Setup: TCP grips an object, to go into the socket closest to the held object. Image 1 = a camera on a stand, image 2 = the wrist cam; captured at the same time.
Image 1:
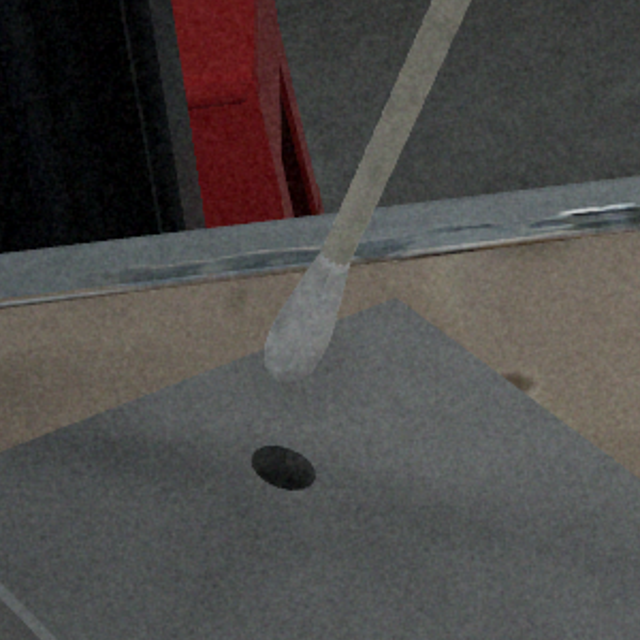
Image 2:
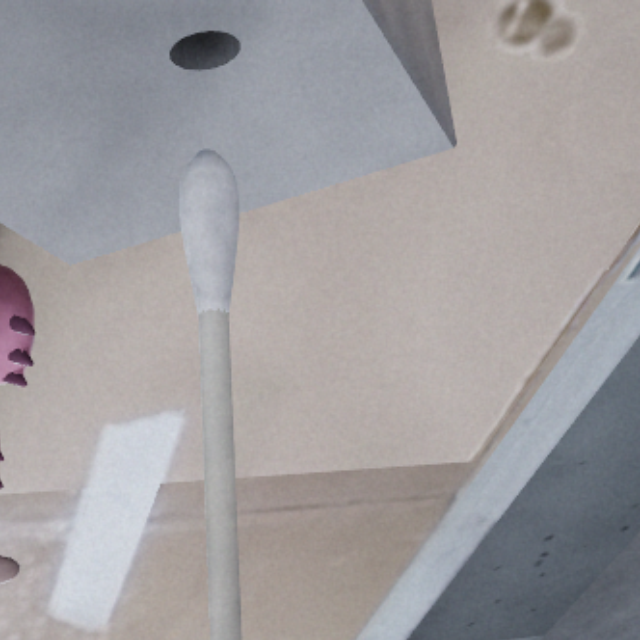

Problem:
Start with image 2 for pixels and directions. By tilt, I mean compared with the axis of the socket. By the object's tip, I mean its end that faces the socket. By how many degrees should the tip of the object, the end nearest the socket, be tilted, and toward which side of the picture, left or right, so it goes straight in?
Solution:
5° to the left
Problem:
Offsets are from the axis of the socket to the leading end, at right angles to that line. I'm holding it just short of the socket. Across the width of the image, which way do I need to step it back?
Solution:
To the right.
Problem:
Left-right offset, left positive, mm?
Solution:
1.0 mm
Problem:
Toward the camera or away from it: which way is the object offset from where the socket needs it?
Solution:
Toward
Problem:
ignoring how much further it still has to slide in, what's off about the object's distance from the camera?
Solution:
it's too close
